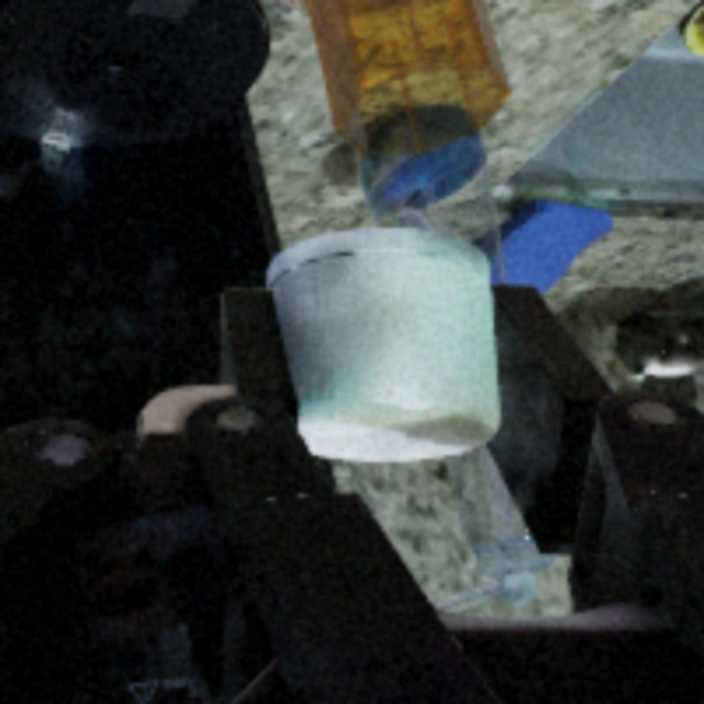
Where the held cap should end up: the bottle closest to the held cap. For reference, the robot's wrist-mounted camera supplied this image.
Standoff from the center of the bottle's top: 24.2 mm
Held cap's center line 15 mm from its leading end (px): (378, 370)
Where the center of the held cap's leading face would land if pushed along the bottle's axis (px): (345, 130)

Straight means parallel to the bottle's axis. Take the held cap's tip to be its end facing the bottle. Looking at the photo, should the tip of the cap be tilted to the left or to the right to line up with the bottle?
To the left.

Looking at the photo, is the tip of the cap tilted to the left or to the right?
To the right.
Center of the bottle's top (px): (422, 112)
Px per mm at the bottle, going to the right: 6.8
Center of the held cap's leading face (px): (376, 271)
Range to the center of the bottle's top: 18.0 cm

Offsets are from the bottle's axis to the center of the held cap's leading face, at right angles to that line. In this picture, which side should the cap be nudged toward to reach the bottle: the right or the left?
It should be nudged toward the right.

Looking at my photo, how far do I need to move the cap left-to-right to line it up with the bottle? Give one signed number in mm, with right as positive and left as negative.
+11.8 mm
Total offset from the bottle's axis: 11.8 mm
